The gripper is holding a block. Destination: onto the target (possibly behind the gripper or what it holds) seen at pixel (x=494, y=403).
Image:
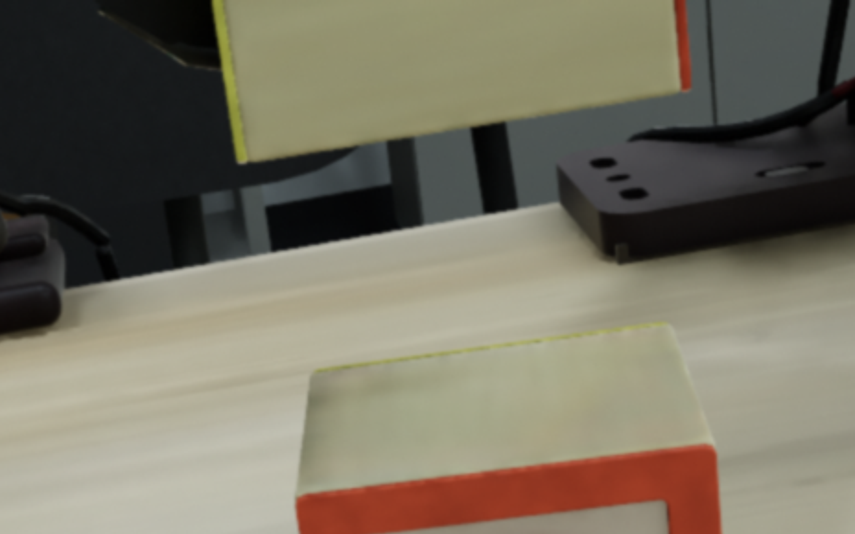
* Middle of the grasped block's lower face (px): (458, 97)
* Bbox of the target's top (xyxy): [291, 319, 718, 499]
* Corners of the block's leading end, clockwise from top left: (265, 101), (653, 36), (692, 92), (236, 165)
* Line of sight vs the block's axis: 82°
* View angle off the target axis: 72°
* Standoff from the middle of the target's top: 22 mm
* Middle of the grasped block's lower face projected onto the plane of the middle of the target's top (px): (490, 390)

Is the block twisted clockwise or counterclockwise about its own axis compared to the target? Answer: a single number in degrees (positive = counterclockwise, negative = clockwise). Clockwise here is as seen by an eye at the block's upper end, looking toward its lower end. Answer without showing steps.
0

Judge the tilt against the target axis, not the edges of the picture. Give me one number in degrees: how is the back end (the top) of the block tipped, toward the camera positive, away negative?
-3°

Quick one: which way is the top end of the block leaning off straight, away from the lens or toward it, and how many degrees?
Away from the lens, 3°

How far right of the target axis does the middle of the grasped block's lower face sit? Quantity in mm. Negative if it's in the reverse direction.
0

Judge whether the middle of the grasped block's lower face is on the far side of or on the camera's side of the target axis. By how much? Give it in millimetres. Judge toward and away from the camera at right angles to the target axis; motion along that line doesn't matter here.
Far side, 3 mm

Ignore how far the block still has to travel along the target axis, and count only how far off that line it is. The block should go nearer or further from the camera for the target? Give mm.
Nearer, 3 mm.

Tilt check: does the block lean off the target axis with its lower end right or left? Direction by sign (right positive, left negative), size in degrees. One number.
0
